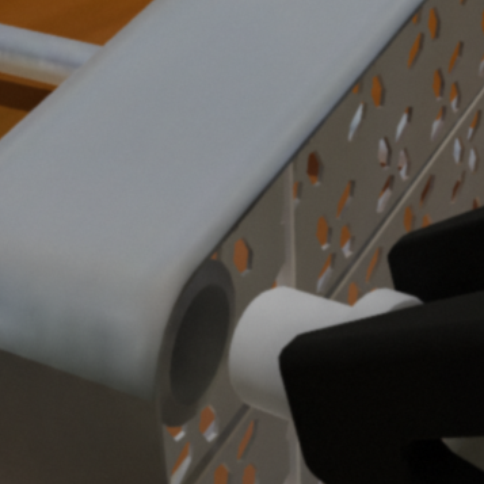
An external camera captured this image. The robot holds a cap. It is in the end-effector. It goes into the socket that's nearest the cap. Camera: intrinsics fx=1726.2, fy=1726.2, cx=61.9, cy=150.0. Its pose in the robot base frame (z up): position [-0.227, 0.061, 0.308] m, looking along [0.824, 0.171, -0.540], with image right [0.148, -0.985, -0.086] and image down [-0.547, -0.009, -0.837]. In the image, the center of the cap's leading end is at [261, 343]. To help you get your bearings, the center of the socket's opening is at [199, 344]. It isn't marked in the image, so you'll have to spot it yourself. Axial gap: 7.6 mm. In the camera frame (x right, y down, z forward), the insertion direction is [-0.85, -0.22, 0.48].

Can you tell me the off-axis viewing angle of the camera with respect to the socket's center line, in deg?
68°

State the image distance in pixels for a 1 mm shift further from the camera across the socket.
3.5

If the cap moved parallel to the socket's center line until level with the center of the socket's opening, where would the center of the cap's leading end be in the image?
[197, 324]

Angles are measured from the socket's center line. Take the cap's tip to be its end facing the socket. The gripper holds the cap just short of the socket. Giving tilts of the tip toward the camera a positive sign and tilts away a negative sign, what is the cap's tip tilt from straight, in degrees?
-11°

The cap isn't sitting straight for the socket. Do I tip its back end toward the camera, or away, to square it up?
Away

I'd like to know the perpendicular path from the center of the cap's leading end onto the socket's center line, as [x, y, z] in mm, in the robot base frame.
[0.2, -0.1, -3.0]

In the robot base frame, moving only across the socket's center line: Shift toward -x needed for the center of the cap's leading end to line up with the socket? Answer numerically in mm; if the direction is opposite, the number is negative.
0

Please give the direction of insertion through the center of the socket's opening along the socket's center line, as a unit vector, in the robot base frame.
[0.39, 0.92, 0.00]

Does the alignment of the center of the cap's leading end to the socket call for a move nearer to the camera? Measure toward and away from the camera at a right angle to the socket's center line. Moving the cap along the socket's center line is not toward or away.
no

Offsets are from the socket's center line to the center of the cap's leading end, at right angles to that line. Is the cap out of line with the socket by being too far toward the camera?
Yes

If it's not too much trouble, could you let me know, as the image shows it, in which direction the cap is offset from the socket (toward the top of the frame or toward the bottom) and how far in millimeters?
Toward the top of the frame, 2 mm

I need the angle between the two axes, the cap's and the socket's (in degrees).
11°

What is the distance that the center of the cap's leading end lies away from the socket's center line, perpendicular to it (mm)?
3 mm
